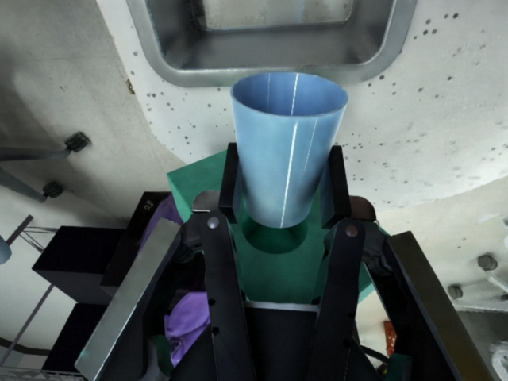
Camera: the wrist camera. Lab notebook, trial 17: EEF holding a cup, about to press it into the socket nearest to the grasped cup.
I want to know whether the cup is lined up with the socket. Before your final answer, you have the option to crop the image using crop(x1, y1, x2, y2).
crop(120, 20, 400, 300)
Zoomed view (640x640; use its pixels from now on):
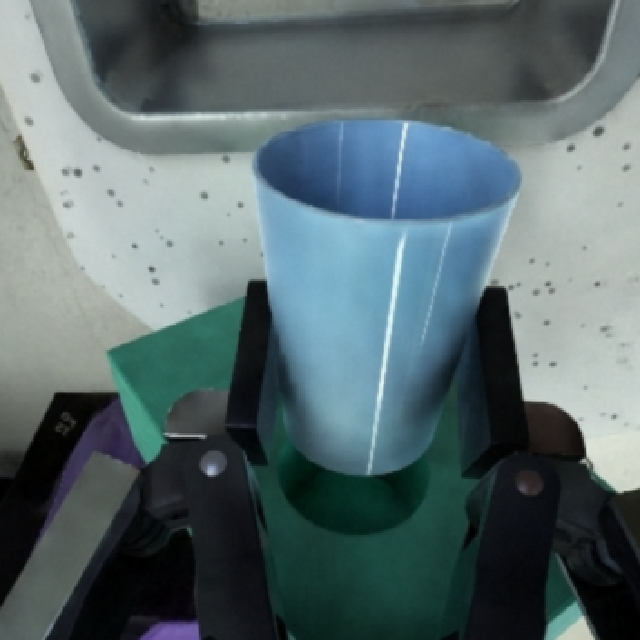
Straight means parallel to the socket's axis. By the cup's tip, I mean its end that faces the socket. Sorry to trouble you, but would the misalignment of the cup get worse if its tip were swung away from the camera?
No
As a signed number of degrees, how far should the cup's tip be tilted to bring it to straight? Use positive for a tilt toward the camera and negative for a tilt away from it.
-5°
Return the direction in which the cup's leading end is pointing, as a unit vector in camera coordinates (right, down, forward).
[-0.01, 0.75, 0.67]
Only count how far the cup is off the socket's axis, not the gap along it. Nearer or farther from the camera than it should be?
nearer
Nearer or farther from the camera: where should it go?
farther
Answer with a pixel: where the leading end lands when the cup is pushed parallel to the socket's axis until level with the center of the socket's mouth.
(351, 475)
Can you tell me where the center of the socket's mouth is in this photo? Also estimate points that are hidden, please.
(353, 467)
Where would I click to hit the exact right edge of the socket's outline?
(429, 477)
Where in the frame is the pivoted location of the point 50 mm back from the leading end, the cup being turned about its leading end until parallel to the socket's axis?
(378, 254)
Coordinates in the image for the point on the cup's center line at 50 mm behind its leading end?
(376, 241)
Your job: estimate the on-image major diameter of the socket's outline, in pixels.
152 px
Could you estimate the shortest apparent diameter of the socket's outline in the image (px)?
124 px
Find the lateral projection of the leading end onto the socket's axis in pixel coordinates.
(359, 411)
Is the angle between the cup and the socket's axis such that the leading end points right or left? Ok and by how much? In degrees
Right, 1°
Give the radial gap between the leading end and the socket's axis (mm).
3 mm
